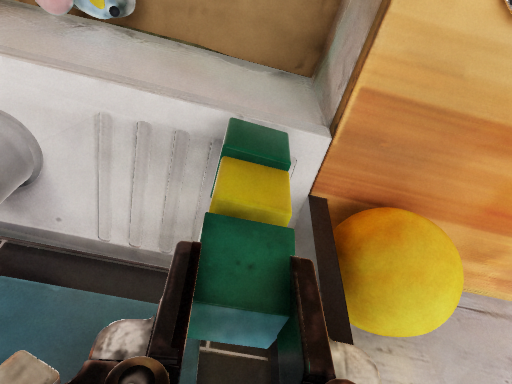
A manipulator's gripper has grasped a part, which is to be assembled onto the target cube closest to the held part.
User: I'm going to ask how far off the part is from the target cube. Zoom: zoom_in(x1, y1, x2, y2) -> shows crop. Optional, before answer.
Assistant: zoom_in(110, 120, 330, 340)
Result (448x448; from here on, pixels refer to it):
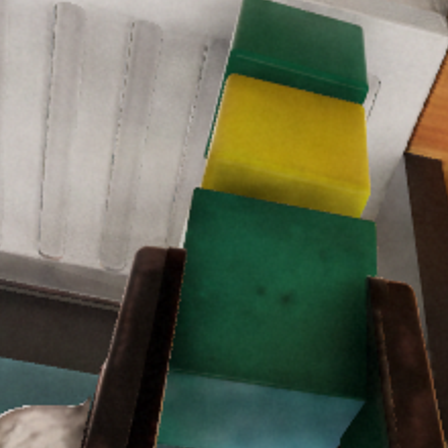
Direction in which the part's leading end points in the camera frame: [0.05, -0.76, 0.65]
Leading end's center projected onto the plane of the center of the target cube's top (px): (270, 216)
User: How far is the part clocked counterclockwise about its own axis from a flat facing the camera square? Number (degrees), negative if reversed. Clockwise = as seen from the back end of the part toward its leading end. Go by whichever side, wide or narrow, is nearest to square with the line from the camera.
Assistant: -10
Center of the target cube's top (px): (270, 236)
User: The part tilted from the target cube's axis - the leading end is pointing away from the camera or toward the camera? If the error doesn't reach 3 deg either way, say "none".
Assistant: Toward
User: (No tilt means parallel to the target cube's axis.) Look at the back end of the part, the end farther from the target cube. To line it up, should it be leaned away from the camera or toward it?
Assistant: Toward it
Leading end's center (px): (267, 251)
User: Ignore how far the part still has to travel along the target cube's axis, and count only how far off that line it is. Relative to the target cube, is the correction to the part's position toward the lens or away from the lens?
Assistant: Away from the lens
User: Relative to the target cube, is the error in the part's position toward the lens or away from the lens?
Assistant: Toward the lens
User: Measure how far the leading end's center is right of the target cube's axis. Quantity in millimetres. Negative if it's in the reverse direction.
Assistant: -0.4
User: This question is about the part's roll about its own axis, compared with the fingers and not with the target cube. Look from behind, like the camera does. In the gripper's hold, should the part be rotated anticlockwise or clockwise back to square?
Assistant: It should be rotated anticlockwise by 4 degrees.
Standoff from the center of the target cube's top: 8.9 mm
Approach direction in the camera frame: [0.03, -0.59, 0.80]
